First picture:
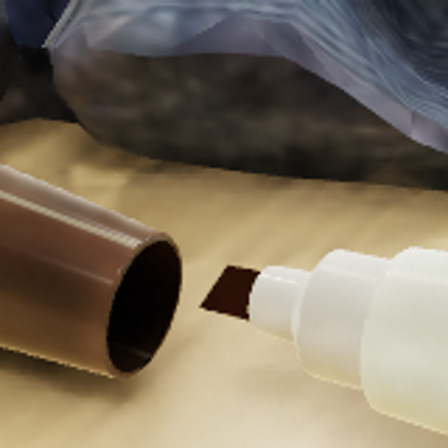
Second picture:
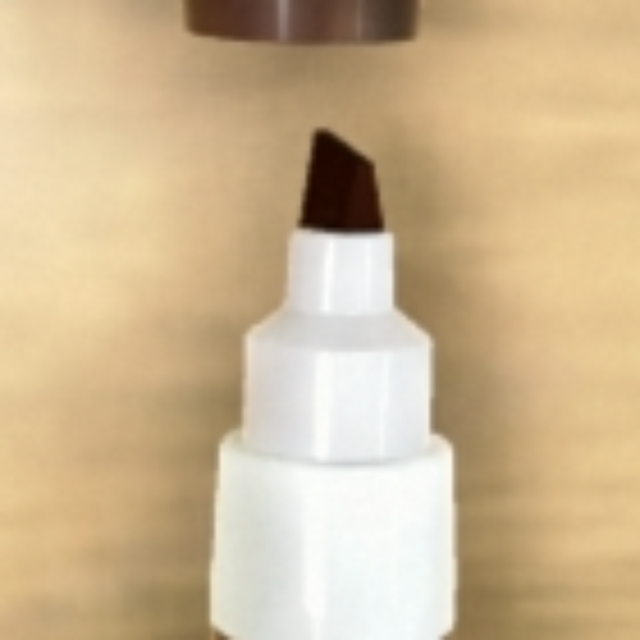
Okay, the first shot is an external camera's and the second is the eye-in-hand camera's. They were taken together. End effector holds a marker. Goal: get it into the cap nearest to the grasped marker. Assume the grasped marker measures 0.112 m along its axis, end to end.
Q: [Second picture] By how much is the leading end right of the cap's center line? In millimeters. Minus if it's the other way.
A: +2.5

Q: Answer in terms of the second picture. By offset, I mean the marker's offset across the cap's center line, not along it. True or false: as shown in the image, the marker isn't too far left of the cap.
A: True

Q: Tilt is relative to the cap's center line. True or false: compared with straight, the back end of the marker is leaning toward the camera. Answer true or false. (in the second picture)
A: true

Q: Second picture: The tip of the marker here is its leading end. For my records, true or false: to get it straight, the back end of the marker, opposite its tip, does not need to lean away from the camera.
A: False

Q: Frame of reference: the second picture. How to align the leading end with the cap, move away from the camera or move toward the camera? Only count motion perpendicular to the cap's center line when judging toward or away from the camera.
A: away

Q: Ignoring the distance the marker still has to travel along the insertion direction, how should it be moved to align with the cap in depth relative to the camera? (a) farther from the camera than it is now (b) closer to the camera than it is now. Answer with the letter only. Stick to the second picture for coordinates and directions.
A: a
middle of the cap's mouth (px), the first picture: (144, 306)
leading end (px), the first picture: (206, 290)
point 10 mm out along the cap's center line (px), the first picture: (230, 336)
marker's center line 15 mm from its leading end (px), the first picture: (340, 322)
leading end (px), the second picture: (338, 129)
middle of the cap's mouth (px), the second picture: (302, 35)
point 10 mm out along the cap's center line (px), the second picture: (300, 189)
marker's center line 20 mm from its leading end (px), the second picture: (332, 431)
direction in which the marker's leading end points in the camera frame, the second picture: [0.03, -0.97, -0.25]
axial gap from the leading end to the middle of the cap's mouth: 5.7 mm
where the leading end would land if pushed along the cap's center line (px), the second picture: (340, 39)
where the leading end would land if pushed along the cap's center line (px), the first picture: (157, 274)
